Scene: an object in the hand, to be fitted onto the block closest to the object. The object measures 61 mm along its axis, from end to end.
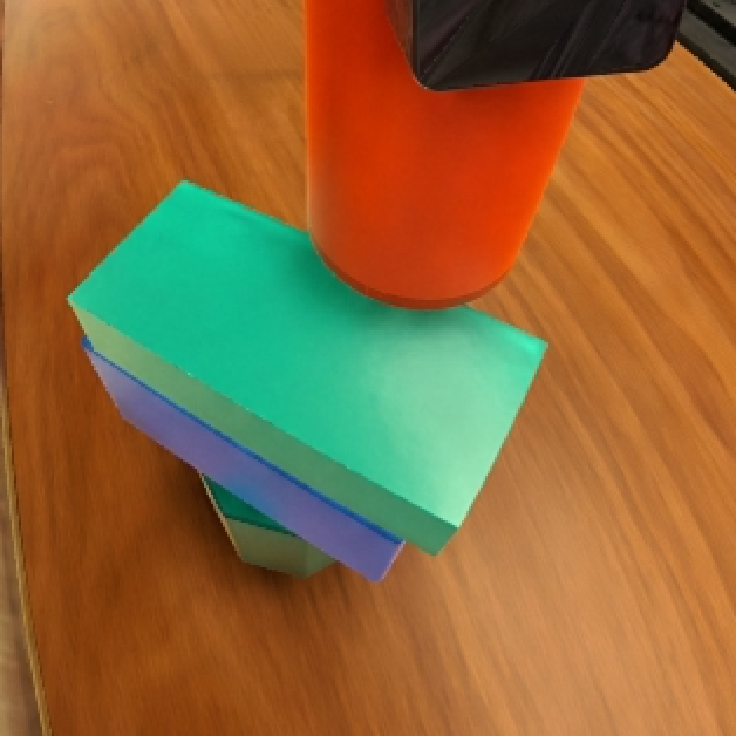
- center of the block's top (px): (299, 322)
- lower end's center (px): (414, 219)
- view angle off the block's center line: 34°
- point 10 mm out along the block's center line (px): (297, 274)
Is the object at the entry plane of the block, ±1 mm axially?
no
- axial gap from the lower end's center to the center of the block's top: 5.9 mm
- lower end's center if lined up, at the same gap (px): (298, 295)
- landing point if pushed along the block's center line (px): (409, 247)
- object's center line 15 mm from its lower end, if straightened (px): (426, 132)
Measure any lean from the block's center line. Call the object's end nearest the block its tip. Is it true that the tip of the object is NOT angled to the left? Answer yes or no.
no
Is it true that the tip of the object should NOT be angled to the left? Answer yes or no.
yes
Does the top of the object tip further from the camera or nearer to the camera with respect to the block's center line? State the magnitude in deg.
3° nearer
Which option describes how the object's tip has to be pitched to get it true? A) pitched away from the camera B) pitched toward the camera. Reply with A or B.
B
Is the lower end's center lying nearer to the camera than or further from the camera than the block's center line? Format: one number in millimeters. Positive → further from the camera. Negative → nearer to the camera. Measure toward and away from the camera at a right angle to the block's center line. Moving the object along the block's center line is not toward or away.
+14.2
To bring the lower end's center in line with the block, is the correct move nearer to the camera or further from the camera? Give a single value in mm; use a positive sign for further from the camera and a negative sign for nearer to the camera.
-14.2
